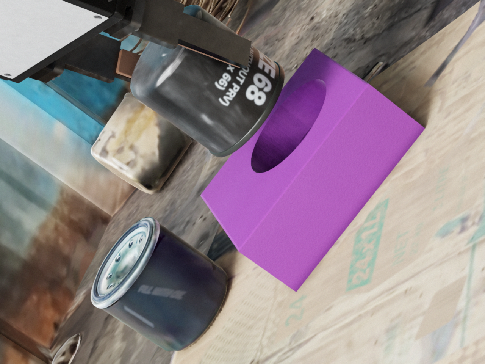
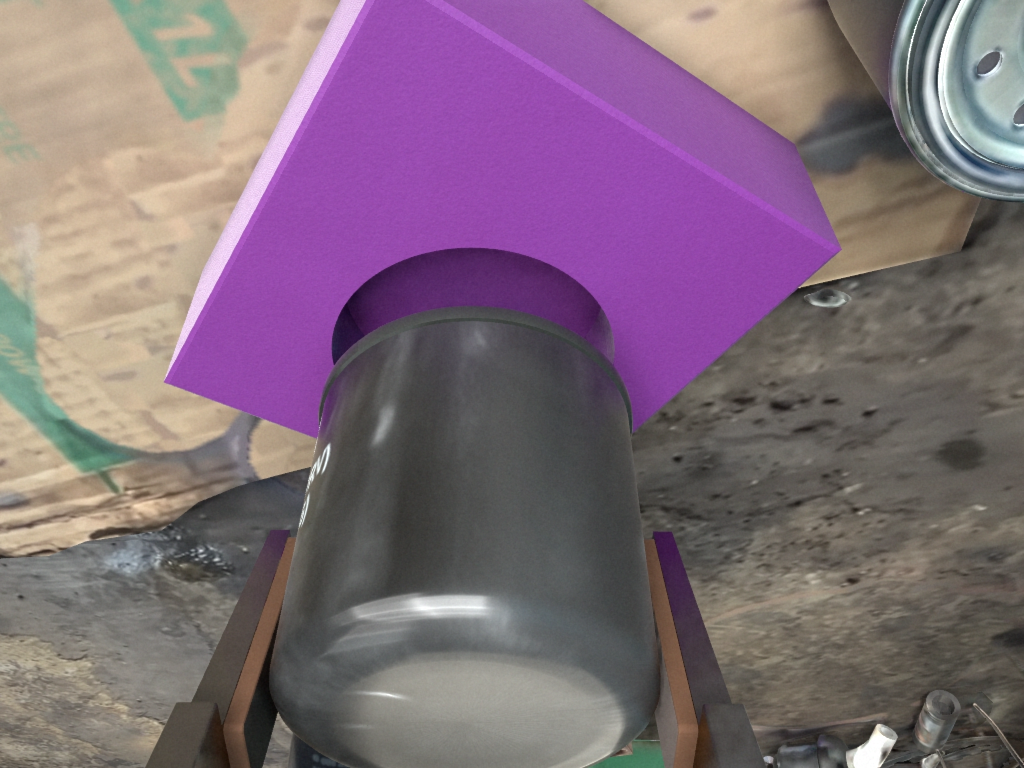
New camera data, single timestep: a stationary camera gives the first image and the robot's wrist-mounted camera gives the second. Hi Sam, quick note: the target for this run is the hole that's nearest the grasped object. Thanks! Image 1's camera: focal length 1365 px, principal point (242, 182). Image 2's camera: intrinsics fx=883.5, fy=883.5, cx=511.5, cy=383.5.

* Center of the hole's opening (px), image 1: (287, 125)
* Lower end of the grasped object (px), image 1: (249, 111)
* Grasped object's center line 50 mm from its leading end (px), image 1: (185, 65)
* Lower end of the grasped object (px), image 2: (476, 418)
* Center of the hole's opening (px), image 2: (473, 360)
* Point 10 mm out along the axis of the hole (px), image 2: (473, 389)
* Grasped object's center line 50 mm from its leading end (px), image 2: (468, 622)
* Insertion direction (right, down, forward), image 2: [-0.02, -0.72, 0.69]
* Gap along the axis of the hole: 26.2 mm
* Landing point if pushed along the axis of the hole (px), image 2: (477, 337)
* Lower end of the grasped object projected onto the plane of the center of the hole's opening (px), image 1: (282, 136)
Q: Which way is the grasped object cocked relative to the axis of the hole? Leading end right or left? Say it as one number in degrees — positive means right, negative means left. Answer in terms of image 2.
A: 1.1
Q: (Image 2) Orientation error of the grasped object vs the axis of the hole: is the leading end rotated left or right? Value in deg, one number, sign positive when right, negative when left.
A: 1.1
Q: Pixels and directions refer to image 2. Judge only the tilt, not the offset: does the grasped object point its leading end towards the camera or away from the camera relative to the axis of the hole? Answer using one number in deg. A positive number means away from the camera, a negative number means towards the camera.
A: 1.4
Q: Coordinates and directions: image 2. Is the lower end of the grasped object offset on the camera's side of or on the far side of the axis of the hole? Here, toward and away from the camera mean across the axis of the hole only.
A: Camera's side
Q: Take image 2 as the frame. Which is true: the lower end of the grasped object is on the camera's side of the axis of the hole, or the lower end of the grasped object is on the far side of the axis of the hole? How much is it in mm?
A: Camera's side, 7.9 mm
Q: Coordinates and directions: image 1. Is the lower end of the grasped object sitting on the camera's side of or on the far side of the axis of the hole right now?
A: Camera's side
